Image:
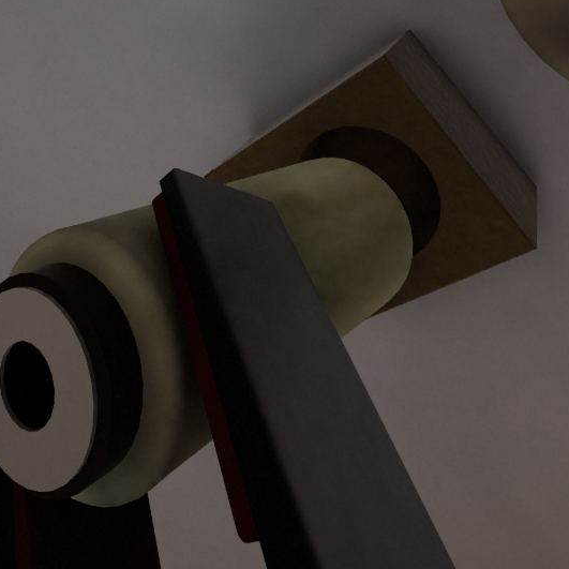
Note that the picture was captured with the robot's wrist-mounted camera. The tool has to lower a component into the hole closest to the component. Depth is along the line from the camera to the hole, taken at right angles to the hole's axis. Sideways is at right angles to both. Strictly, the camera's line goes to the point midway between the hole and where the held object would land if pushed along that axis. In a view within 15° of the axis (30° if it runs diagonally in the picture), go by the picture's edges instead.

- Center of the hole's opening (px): [363, 195]
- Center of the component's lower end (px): [344, 228]
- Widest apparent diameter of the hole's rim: 155 px
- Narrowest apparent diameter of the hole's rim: 126 px
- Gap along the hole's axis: 13.2 mm
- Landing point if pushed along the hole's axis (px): [356, 209]
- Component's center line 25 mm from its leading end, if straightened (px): [318, 273]

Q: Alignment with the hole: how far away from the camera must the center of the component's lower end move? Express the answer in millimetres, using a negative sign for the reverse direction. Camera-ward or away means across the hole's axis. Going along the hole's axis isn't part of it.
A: -5.6

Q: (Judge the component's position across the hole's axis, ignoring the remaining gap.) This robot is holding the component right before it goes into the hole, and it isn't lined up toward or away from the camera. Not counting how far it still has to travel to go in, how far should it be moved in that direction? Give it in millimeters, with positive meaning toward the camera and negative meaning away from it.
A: +5.6 mm

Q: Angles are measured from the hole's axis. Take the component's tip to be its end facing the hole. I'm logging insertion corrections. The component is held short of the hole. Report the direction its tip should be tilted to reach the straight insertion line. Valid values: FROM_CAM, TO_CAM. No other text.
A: TO_CAM

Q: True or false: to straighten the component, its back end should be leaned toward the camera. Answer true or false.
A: false
